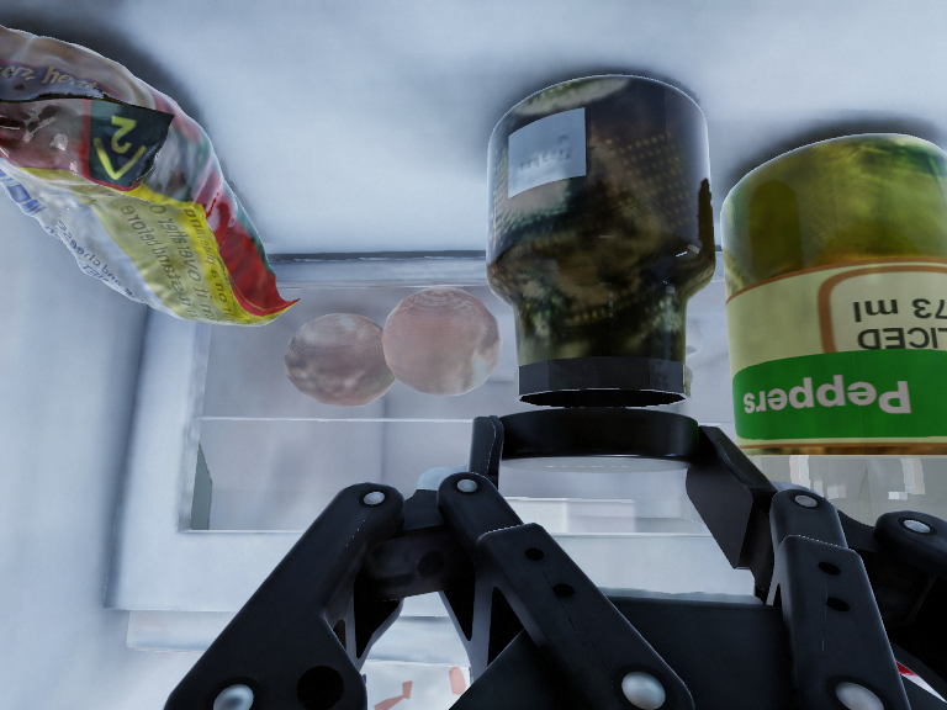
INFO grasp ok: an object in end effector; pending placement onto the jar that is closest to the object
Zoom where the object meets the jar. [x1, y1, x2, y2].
[410, 200, 790, 580]
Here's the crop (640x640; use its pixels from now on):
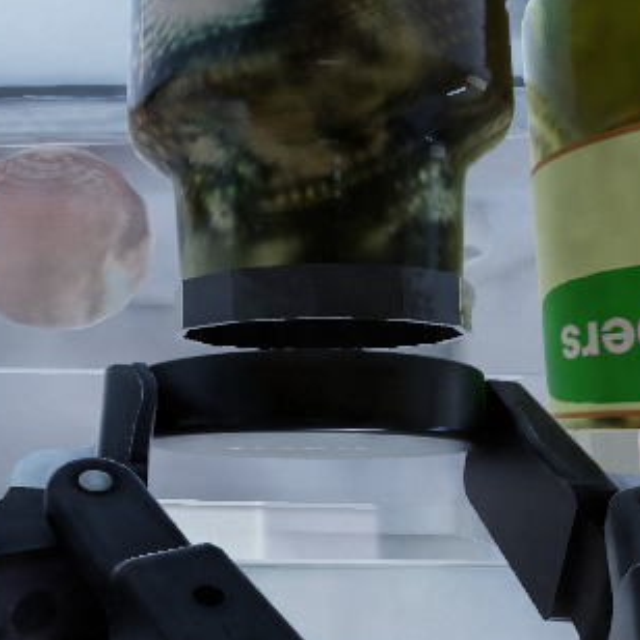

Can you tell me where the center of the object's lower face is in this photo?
(303, 378)

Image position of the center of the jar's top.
(318, 336)

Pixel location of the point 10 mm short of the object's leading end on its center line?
(304, 436)

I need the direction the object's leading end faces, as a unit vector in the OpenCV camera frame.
[0.03, -0.96, 0.27]

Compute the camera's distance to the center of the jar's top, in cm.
17.8 cm

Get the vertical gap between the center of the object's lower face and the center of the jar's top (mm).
8.0

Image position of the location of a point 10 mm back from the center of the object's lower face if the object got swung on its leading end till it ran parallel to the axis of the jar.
(304, 436)

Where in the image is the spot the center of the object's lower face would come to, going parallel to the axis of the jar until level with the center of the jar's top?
(302, 332)

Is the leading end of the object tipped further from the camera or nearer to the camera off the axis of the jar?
Further

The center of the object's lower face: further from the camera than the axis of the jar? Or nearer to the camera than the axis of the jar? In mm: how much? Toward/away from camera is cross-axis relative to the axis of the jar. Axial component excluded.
Can't tell exactly from this view: somewhere between 14.0 mm nearer and 0.0 mm. I'd look again from closer, or from another side.
